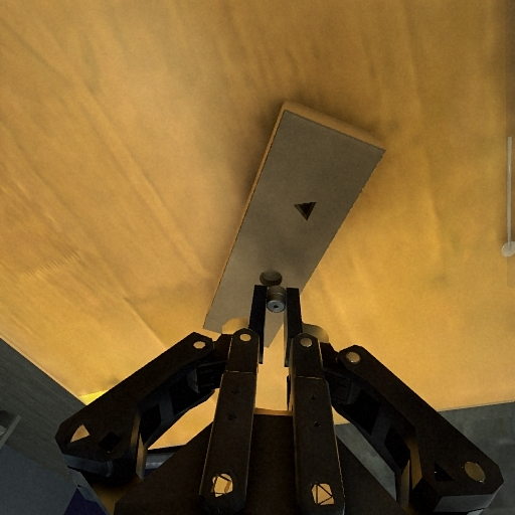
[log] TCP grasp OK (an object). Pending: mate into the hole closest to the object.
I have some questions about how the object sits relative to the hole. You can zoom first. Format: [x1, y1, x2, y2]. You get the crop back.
[230, 200, 340, 310]
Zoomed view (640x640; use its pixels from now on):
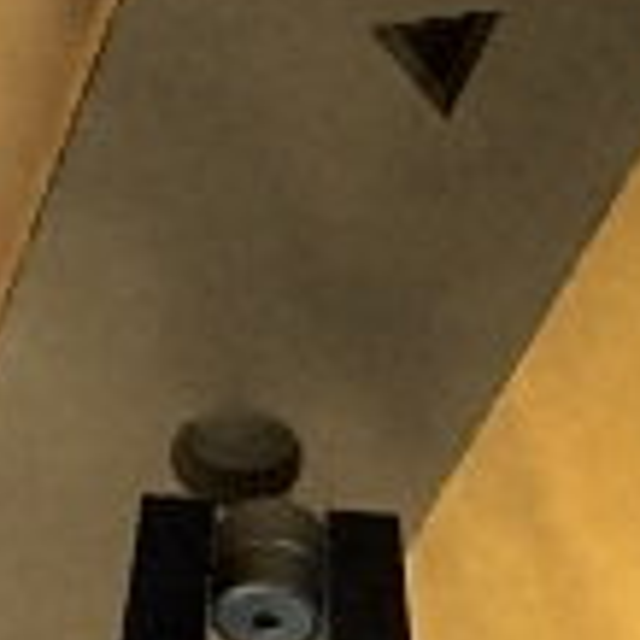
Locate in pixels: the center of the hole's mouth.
[236, 459]
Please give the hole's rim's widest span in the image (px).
133
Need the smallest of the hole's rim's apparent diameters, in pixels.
102
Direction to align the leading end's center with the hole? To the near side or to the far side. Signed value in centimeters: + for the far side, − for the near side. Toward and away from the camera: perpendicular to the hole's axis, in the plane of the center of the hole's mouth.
0.64
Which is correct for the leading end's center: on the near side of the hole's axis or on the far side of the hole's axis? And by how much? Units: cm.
0.64 cm to the near side
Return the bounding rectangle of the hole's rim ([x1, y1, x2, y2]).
[170, 407, 303, 510]
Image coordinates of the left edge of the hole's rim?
[170, 455]
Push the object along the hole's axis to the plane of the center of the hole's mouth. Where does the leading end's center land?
[277, 414]
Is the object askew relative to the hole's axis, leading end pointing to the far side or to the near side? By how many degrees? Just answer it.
5 degrees to the near side
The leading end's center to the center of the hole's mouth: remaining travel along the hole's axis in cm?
1.84 cm
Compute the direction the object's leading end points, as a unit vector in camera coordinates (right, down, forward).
[0.09, -0.66, 0.75]
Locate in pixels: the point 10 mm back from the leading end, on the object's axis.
[266, 615]
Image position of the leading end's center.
[271, 534]
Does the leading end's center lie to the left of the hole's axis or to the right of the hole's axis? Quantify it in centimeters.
0.39 cm right
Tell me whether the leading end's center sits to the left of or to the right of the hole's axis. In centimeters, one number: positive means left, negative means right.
-0.39
